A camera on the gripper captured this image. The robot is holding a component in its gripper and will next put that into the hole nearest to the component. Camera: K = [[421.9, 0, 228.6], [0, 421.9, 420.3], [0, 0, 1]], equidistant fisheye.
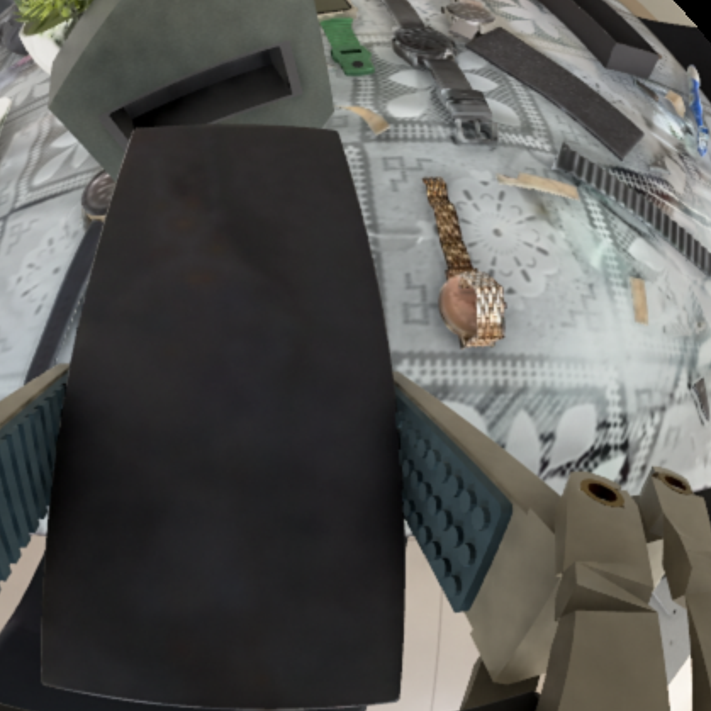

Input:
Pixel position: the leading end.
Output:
(235, 149)

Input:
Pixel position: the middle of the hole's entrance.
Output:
(203, 99)

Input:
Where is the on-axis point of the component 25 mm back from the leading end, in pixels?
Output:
(233, 195)

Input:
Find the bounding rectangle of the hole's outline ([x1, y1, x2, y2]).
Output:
[108, 45, 292, 153]

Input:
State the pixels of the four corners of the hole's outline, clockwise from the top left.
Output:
(108, 114), (279, 45), (292, 94), (138, 153)

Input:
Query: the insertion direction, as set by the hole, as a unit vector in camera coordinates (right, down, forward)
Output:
[-0.23, -0.95, 0.21]

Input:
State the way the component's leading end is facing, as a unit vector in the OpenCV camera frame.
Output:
[0.04, -0.95, 0.32]

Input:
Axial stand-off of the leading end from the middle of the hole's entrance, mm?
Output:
40.0 mm

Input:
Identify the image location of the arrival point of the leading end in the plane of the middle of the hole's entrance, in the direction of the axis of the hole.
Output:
(210, 90)

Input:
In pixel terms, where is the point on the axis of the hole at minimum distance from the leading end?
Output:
(226, 159)

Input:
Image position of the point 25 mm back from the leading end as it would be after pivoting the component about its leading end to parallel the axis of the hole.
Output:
(255, 200)

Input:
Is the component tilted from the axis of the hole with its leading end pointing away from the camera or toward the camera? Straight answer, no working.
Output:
Away

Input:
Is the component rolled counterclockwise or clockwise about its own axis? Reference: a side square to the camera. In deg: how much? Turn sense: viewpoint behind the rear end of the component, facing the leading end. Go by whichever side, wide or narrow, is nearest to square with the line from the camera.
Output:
3 degrees counterclockwise

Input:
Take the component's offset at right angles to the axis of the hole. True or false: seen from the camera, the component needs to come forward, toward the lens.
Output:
False

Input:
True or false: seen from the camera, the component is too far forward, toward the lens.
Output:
True

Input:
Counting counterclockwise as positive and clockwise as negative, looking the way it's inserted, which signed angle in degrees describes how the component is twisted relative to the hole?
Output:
-17°

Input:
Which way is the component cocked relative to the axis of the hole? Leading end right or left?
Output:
Right

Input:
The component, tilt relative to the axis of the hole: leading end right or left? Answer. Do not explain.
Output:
Right
